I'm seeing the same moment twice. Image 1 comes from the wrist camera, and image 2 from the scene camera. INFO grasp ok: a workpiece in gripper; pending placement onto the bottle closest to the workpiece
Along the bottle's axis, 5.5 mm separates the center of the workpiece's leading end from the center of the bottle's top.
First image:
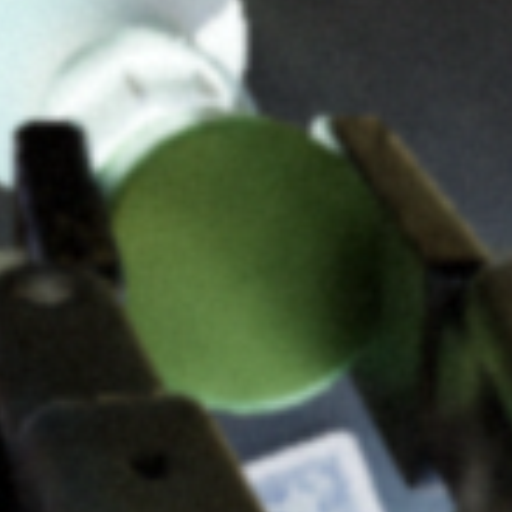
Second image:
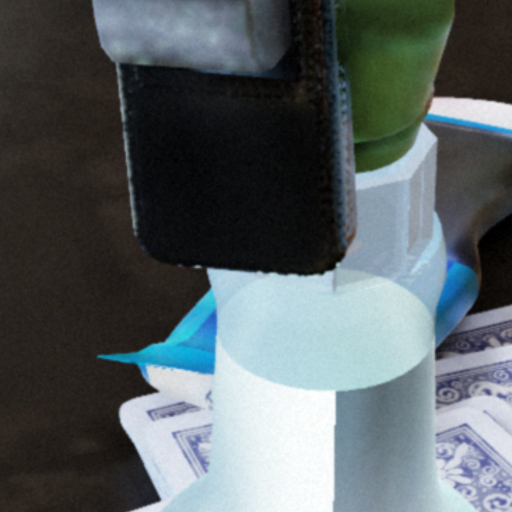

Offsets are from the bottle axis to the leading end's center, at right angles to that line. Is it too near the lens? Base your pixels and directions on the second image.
Yes
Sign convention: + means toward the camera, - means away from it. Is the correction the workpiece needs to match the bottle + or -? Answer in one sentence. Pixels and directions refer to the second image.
The correction is -.
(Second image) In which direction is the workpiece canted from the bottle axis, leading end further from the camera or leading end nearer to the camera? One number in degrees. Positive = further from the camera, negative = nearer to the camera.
1
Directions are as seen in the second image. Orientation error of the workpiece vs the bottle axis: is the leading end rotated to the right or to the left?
left
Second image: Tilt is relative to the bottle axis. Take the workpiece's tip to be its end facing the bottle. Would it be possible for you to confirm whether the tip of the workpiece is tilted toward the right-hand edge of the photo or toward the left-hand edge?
It is tilted toward the left-hand edge.
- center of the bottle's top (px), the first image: (175,190)
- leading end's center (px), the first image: (212,241)
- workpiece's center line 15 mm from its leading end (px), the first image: (243,264)
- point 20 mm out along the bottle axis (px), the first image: (221,260)
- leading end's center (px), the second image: (290,98)
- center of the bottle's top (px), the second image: (330,138)
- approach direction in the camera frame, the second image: [-0.05, 0.82, 0.57]
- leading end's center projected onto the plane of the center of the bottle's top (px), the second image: (289,144)
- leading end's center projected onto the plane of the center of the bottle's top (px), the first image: (200,222)
